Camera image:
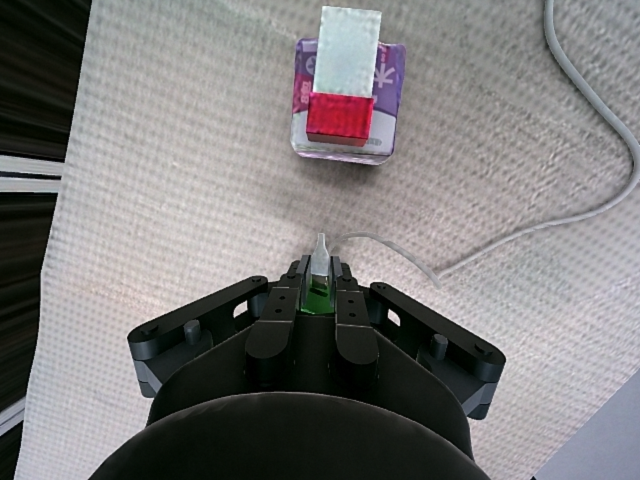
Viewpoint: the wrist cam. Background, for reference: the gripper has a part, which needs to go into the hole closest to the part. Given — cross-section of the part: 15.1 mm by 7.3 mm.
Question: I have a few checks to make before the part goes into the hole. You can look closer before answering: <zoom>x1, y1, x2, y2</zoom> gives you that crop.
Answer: <zoom>260, 200, 370, 310</zoom>
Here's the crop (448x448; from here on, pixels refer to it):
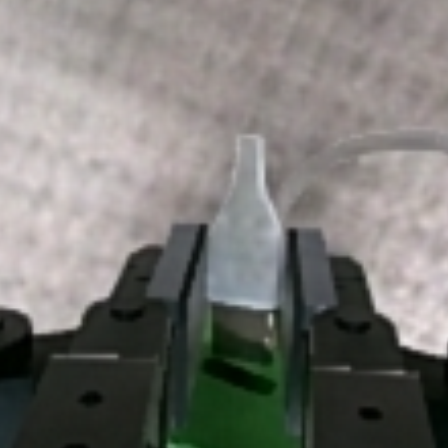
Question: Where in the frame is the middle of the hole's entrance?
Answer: (237, 375)
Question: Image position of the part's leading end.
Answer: (243, 357)
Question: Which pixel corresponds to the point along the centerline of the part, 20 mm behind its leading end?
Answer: (246, 260)
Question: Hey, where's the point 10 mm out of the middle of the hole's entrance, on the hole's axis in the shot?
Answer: (250, 331)
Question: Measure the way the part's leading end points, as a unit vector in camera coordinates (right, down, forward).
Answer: [-0.03, 0.98, 0.20]
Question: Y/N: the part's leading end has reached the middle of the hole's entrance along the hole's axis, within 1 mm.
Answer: no
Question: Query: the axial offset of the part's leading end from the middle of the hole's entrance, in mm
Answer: 5.0
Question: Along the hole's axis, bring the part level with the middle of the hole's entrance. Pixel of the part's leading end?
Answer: (236, 380)
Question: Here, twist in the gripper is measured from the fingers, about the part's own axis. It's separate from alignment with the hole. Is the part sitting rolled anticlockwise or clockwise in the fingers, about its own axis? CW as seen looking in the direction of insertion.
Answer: clockwise
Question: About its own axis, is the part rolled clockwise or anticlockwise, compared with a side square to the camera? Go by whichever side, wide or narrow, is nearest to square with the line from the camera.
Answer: clockwise
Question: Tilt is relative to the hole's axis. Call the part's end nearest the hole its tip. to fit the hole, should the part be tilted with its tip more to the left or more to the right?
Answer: left
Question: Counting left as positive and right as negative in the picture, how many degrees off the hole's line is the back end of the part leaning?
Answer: 13.8°
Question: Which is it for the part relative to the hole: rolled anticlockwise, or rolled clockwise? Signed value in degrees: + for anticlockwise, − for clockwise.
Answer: -4.8
